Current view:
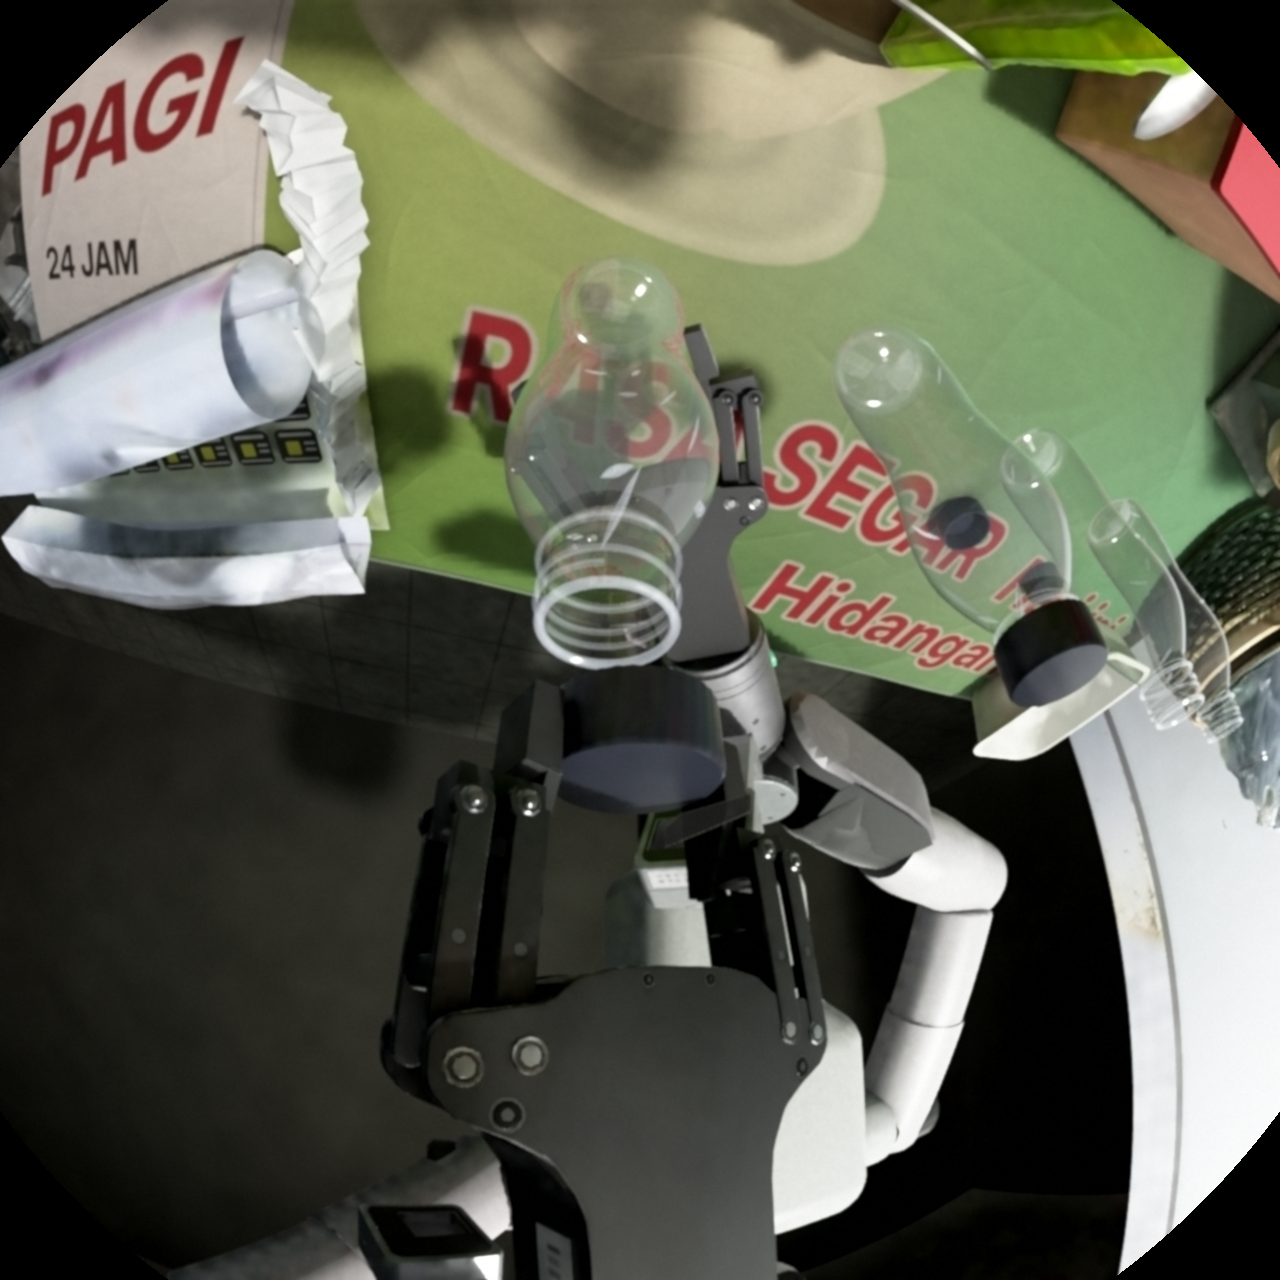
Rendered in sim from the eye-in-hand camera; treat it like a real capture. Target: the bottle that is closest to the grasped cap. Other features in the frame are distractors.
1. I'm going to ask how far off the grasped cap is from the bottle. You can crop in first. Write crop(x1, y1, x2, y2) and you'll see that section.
crop(460, 460, 800, 800)
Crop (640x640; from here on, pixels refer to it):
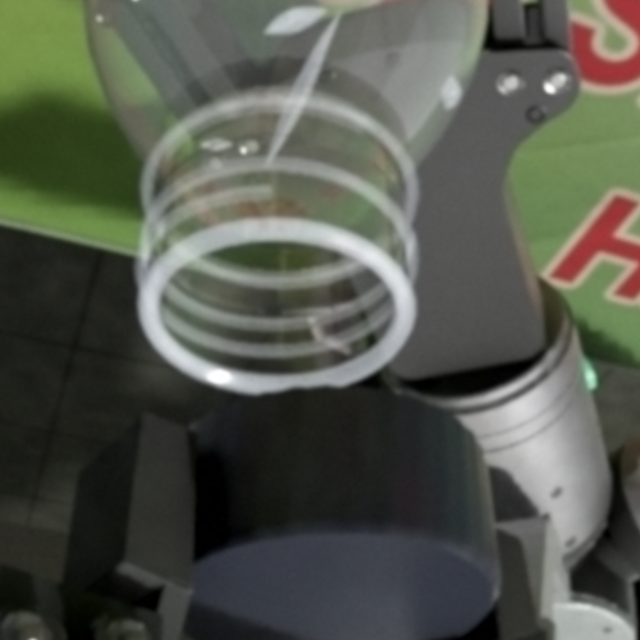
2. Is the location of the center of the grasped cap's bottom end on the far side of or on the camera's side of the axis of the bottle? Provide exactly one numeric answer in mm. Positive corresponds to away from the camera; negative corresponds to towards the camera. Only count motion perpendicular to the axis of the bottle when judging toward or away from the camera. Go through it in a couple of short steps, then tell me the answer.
Leading end at [325, 479], bottle at [275, 322]
Gap along the axis ≈ 13.0 mm
Pushed straight on, it lands at [325, 392]
Its miss has a component of 69.2 px away from the camera
Scale that way ≈ 4.56 px/mm
Offset = 69.2 / 4.56 = 15.2 mm
=> 15.2
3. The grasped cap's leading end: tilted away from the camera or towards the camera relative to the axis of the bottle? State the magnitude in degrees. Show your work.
If it were straight, the grasped cap would be seen about 62° from end-on
It's seen about 59° from end-on
Its rear end leans 62 - 59 = 3° towards the camera, so its leading end points away from the camera
=> Away, 3°
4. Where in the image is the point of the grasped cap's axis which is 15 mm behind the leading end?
[328, 588]
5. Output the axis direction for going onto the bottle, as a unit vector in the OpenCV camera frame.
[-0.01, -0.81, 0.59]
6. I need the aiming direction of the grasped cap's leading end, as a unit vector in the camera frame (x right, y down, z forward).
[-0.03, -0.78, 0.63]
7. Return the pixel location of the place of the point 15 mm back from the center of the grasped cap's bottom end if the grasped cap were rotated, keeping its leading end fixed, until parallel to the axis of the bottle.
[326, 590]
